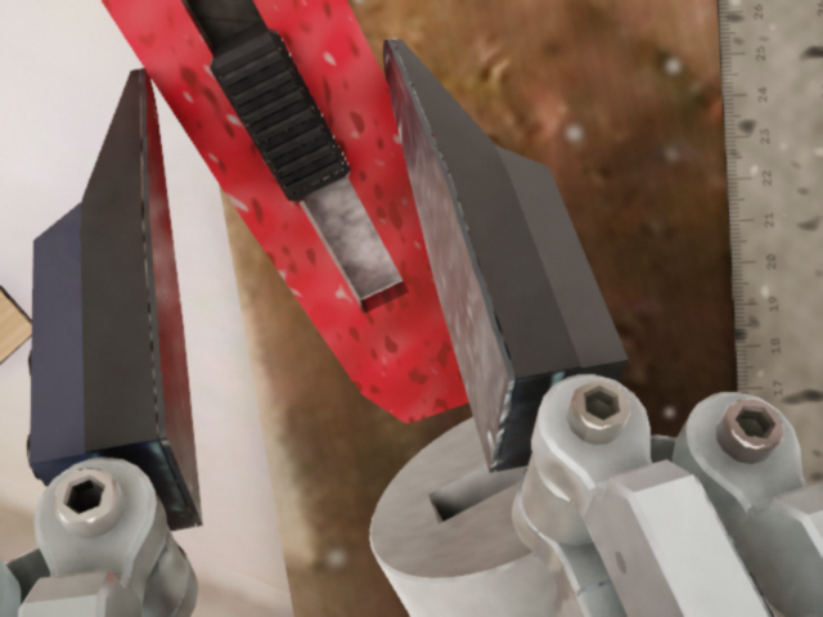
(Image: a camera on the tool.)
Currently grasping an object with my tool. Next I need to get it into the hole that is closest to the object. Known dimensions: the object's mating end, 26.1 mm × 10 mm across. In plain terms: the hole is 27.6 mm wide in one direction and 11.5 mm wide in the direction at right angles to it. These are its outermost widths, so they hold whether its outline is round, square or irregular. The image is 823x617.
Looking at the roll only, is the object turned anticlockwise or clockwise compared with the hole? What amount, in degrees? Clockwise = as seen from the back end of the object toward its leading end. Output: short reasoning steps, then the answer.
Across its leading end, its midline runs from (420, 405) to (489, 373)
Matched to the hole, that would run from (421, 407) to (488, 371)
So it's rolled about 5° clockwise
Answer: 5 deg clockwise
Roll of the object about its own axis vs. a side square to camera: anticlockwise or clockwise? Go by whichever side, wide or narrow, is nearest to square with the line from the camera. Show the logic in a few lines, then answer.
Across its leading end, its midline runs from (420, 405) to (489, 373)
Square to the camera, that would run from (421, 407) to (488, 371)
So it's rolled about 5° clockwise
Answer: clockwise
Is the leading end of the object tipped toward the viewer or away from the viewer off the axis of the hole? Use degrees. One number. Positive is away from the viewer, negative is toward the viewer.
18
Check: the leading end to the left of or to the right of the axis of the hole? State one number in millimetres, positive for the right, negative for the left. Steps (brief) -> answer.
Leading end at (455, 389), hole at (497, 475)
Gap along the axis ≈ 20.0 mm
Pushed straight in, it lands at (500, 475)
Its miss has a component of 1.9 px to the right
Scale that way ≈ 5.28 px/mm
Offset = 1.9 / 5.28 = 0.4 mm
Answer: 0.4
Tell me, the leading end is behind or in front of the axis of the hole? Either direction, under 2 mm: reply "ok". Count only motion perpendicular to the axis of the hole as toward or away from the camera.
ok
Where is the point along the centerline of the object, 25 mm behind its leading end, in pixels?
(402, 291)
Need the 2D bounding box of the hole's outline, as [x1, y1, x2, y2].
[428, 429, 571, 524]
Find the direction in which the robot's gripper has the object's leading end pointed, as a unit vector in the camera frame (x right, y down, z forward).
[0.38, 0.70, 0.60]
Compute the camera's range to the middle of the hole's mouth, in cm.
18.1 cm
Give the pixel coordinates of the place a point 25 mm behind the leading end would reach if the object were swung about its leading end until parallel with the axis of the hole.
(394, 272)
